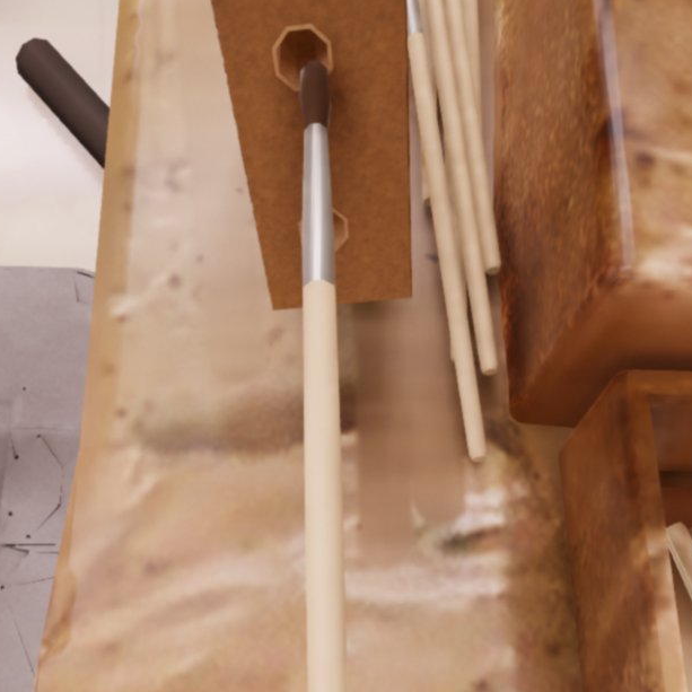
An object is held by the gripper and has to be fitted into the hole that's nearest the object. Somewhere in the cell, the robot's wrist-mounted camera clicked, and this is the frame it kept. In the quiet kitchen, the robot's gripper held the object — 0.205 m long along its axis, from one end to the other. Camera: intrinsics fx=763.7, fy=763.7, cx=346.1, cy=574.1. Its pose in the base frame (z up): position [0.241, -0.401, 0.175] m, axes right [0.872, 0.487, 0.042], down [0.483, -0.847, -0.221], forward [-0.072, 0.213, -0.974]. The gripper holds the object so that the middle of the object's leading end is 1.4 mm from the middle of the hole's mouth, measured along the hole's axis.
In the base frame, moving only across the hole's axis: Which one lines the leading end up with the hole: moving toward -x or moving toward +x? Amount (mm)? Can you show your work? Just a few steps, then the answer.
Move to the right ≈ -2.3 mm, along [0.86, 0.50, 0.00]
Move away from the viewer ≈ 0.7 mm, along [0.18, -0.30, -0.94]
x: -2.3 × 0.86 + 0.7 × 0.18 = -1.9 mm
So: -x, 1.9 mm

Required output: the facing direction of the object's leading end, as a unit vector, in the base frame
[-0.51, 0.86, -0.05]

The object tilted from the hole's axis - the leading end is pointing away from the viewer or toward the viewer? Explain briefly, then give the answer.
Leading end at (314, 58)
50 mm back along its center line: (319, 276)
If it were straight, that would be at (316, 202)
The difference has a component of 81.4 px away from the viewer
At about 5.37 px/mm, that's 81.4 / 5.37 = 15.2 mm
Its back end leans asin(15.2 / 50) = 18° that way, so its leading end points toward the viewer
So: toward

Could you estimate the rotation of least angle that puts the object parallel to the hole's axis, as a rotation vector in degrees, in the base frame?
[-15, -9, -1]

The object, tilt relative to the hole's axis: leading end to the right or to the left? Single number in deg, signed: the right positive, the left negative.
-1

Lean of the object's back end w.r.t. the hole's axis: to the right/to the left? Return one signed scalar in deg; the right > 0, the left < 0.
1

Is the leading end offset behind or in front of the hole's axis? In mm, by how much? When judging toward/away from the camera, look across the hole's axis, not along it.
in front, 0.7 mm

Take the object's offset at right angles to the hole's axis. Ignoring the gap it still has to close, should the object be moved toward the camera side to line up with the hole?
No
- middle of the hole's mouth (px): (302, 58)
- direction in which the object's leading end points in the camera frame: [-0.03, -0.96, 0.27]
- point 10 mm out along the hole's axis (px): (302, 83)
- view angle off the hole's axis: 23°
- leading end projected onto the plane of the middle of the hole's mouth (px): (314, 55)
